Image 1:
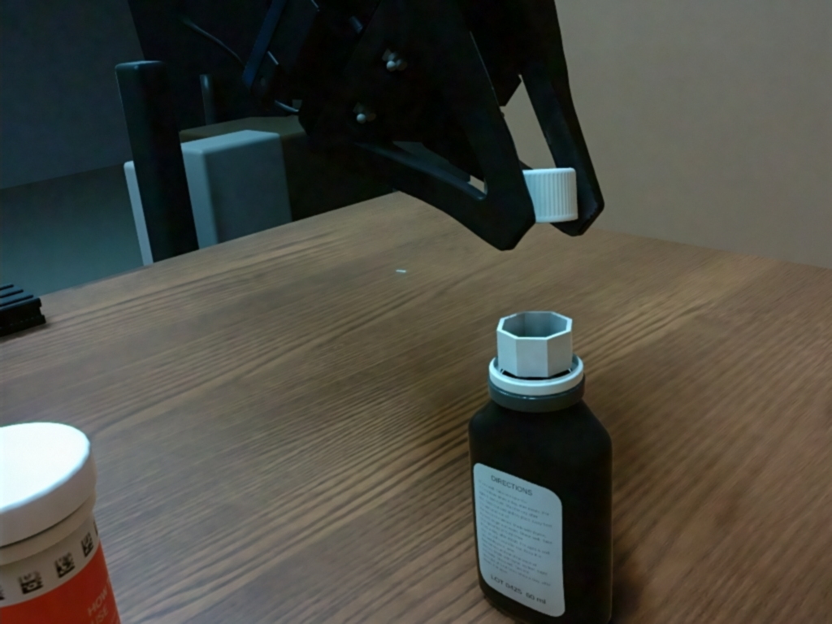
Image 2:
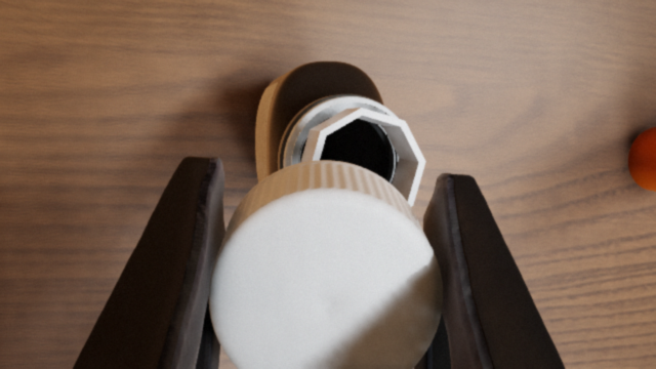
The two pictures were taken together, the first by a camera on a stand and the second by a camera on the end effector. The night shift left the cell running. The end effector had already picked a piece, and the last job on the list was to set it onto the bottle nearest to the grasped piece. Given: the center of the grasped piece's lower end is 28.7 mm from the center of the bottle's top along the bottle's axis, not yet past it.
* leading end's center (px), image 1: [530, 220]
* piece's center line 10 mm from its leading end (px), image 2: [325, 285]
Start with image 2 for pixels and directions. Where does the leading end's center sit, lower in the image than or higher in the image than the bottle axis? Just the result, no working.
lower
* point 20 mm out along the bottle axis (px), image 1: [532, 264]
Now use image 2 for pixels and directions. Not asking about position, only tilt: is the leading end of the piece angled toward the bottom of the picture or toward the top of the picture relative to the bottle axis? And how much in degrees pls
up, 7°
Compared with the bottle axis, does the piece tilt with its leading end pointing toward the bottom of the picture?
no
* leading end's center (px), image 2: [323, 258]
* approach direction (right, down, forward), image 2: [-0.20, -0.12, 0.97]
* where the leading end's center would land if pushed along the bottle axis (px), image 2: [296, 223]
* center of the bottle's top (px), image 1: [534, 324]
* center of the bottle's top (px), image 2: [367, 169]
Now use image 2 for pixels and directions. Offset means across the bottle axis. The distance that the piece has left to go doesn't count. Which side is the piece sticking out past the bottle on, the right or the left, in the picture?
left
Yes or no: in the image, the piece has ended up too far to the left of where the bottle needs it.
Yes
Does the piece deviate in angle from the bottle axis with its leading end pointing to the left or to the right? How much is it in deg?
right, 10°
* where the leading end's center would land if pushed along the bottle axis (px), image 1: [533, 304]
